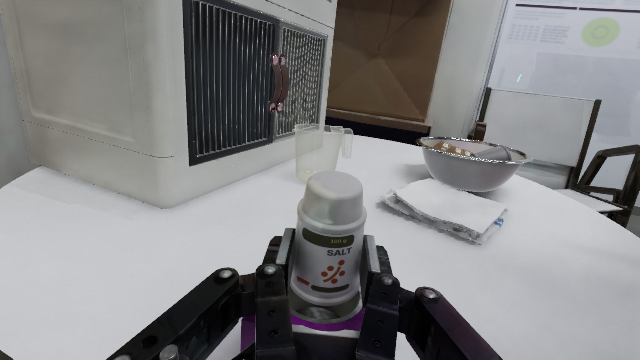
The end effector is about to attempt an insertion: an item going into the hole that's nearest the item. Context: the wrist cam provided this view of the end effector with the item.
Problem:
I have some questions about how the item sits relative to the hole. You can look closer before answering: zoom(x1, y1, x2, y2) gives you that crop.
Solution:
zoom(180, 100, 440, 360)
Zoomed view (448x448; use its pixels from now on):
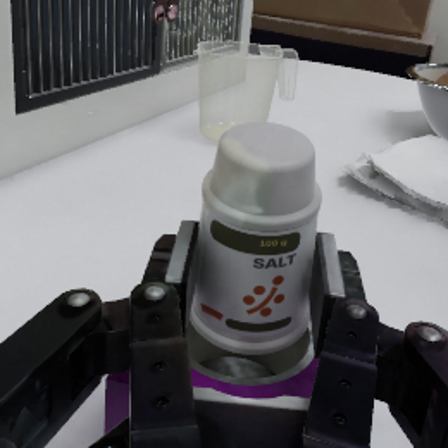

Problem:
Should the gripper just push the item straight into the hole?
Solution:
No. Swing the item's top 8° away from the camera, pivoting on its lower end. Then push it straight in.

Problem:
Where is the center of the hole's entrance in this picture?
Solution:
(242, 327)

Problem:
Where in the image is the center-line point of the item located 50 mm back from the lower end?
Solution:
(262, 188)

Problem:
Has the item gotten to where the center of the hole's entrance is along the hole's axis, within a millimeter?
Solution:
No

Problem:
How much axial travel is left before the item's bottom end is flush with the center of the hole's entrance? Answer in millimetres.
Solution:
9.3 mm

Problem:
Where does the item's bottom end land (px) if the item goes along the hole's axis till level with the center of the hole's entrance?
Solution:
(245, 327)
